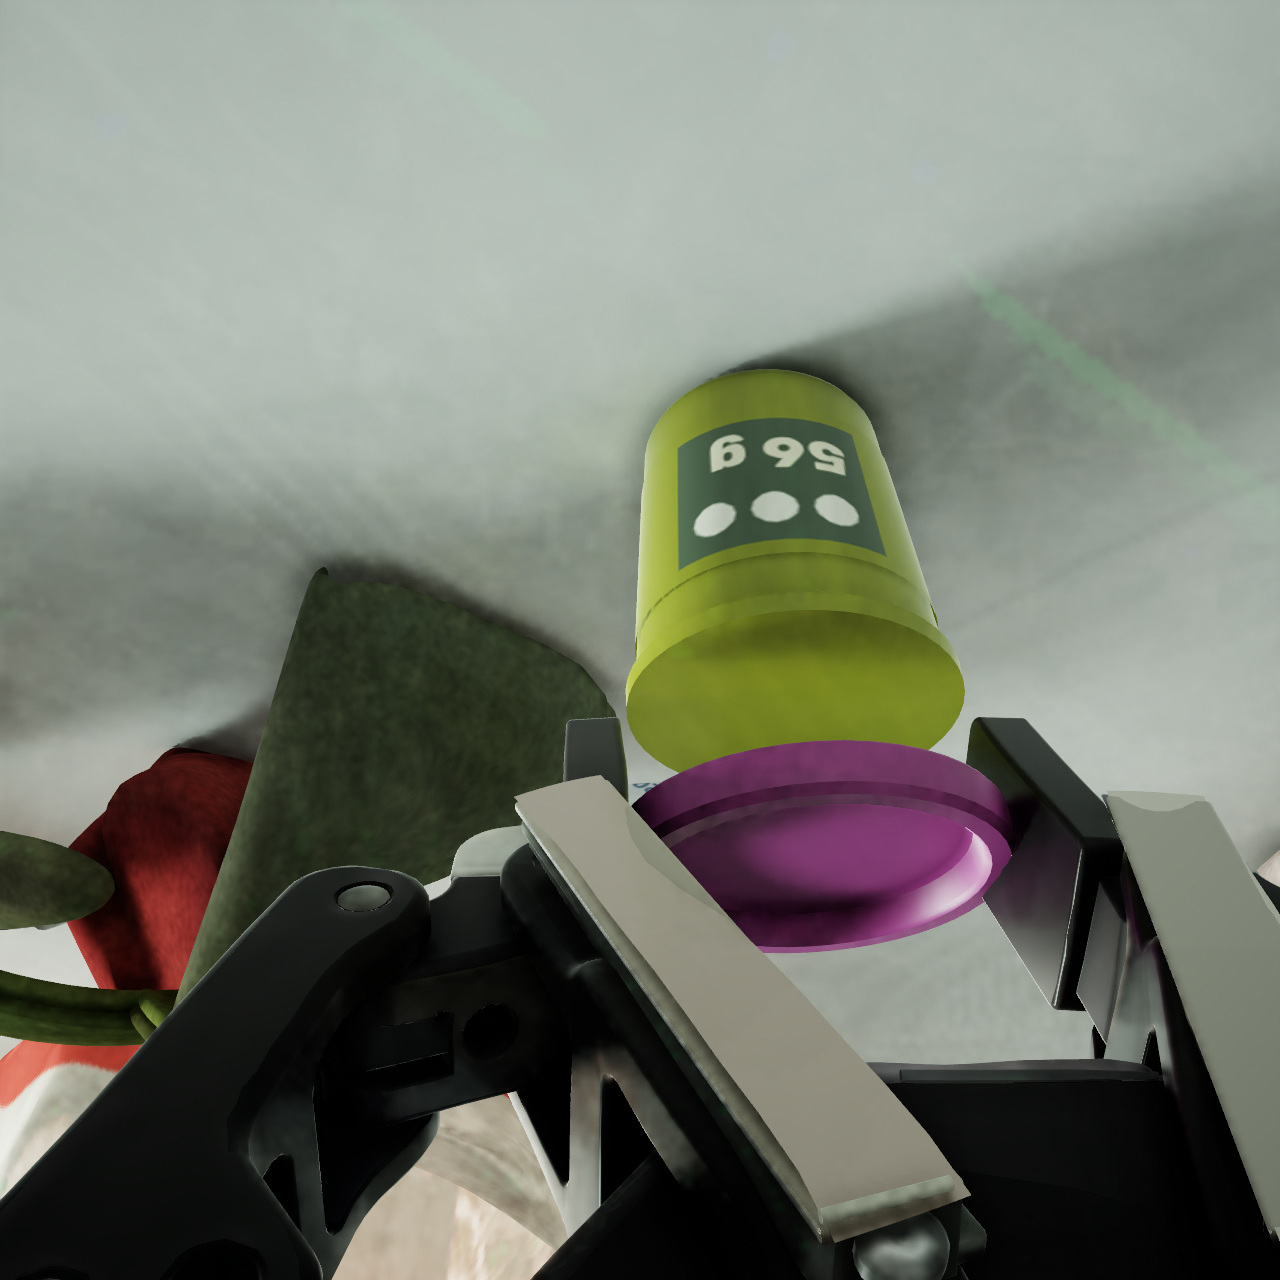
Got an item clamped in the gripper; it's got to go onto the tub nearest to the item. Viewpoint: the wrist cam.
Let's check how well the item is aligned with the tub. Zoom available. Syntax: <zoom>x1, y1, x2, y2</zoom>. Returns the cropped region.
<zoom>490, 400, 1070, 980</zoom>
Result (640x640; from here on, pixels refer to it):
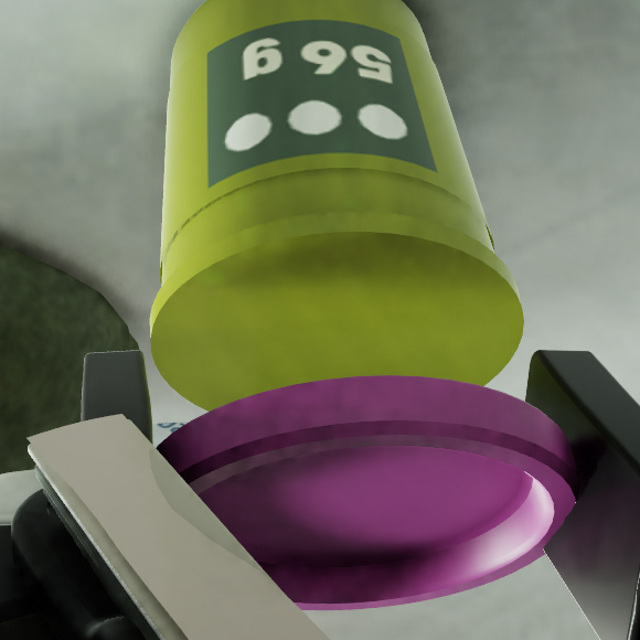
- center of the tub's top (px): (335, 343)
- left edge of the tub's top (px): (150, 358)
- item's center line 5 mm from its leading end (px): (355, 522)
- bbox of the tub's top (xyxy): [150, 232, 524, 432]
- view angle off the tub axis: 58 degrees
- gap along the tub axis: 2.04 cm
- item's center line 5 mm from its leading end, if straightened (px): (354, 521)
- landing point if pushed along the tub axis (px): (337, 333)
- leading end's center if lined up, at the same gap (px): (348, 490)
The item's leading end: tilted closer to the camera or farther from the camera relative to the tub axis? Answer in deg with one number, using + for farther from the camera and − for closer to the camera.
-1
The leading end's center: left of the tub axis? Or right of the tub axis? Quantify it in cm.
0.04 cm right
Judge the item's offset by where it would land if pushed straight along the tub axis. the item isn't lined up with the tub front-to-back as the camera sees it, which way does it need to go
back, away from the camera
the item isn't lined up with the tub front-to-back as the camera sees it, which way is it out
forward, toward the camera
